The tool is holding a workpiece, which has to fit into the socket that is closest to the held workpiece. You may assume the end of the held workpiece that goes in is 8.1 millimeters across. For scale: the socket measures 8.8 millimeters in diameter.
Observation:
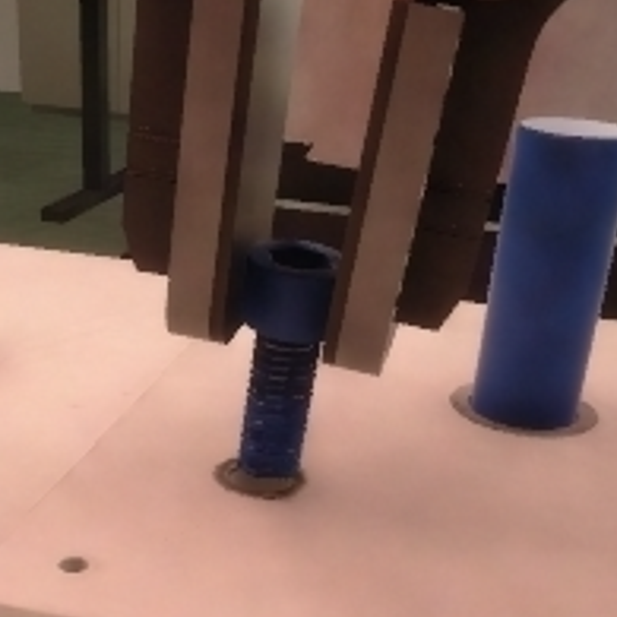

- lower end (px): [267, 466]
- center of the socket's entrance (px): [261, 476]
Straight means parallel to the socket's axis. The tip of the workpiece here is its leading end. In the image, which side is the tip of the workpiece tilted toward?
Left
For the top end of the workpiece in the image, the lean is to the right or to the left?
right
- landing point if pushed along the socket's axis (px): [267, 478]
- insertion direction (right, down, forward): [-0.04, 0.86, 0.50]
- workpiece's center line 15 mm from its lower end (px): [284, 360]
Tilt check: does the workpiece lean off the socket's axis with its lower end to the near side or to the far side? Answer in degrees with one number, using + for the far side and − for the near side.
5
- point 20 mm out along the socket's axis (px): [272, 329]
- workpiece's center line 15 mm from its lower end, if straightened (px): [275, 355]
